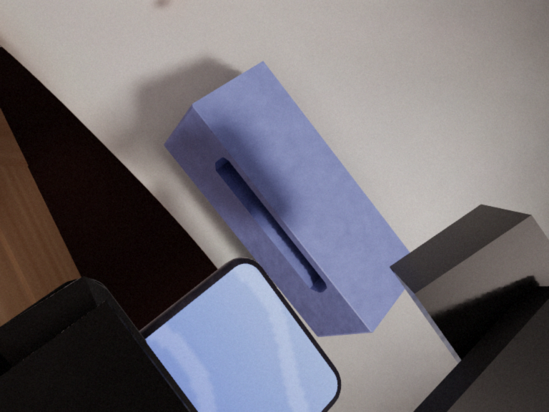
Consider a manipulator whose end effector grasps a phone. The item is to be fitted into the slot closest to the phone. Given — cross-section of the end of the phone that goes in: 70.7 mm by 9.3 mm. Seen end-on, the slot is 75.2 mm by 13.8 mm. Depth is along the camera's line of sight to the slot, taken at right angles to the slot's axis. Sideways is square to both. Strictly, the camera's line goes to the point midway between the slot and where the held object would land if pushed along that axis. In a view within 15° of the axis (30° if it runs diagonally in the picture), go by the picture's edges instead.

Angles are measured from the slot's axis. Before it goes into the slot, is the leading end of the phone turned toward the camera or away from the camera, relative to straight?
toward
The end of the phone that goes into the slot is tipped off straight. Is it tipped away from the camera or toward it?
toward
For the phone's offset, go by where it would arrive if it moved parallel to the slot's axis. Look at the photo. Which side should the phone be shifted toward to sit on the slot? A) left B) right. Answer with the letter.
A
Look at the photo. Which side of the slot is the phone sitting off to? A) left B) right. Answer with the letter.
B
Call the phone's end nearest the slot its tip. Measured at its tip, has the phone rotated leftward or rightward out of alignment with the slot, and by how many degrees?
Rightward, 5°
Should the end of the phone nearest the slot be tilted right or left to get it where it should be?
left
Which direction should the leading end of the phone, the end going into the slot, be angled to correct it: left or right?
left
